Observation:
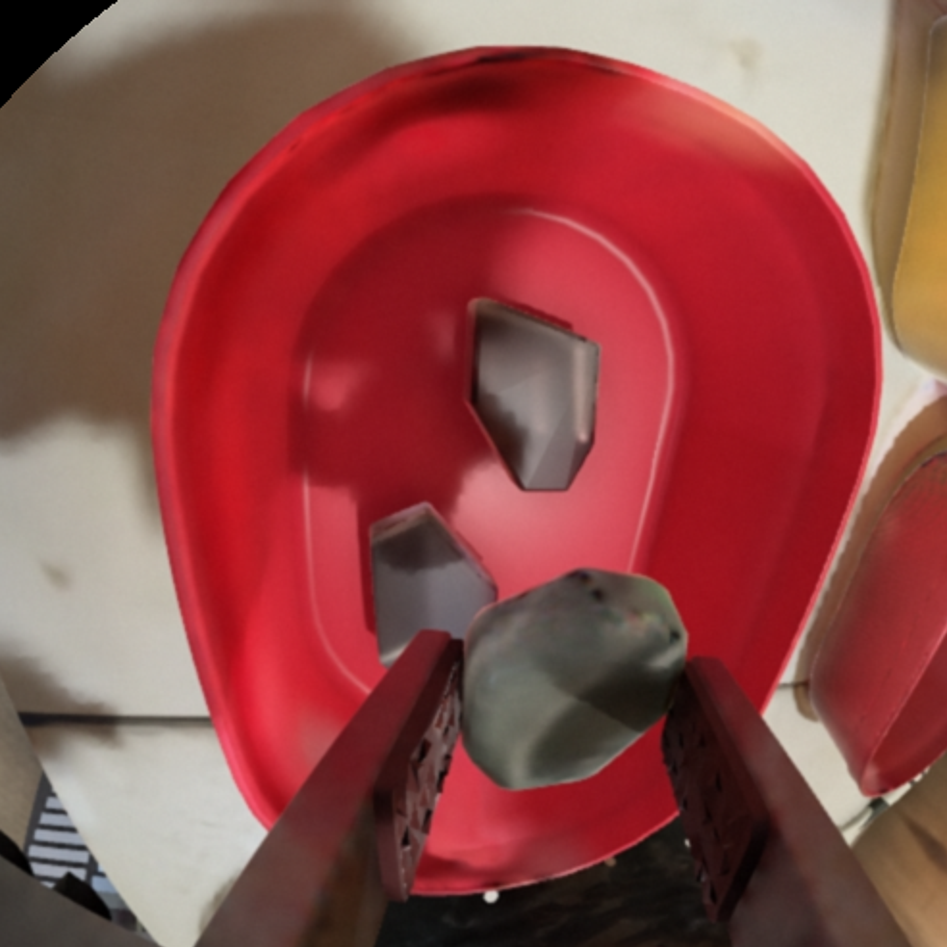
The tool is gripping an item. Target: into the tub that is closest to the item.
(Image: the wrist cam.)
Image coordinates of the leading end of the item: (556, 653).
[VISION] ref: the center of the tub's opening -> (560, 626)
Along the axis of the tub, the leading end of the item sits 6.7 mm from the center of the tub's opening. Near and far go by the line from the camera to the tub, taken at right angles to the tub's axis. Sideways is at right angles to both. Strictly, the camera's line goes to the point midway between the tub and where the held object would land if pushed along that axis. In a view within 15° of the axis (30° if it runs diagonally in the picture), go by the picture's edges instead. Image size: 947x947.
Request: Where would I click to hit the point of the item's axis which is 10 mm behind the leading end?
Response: (566, 700)
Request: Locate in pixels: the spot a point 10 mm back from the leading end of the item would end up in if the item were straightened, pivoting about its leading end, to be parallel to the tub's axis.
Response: (576, 690)
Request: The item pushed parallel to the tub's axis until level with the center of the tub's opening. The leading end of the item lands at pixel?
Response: (544, 632)
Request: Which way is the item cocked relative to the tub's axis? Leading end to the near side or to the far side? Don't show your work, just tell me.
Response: near side
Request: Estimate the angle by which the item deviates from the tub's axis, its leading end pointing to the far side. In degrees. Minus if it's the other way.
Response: -7
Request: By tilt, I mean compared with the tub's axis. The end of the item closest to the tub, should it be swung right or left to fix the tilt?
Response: It should be swung left.
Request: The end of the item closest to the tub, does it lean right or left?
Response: It leans right.
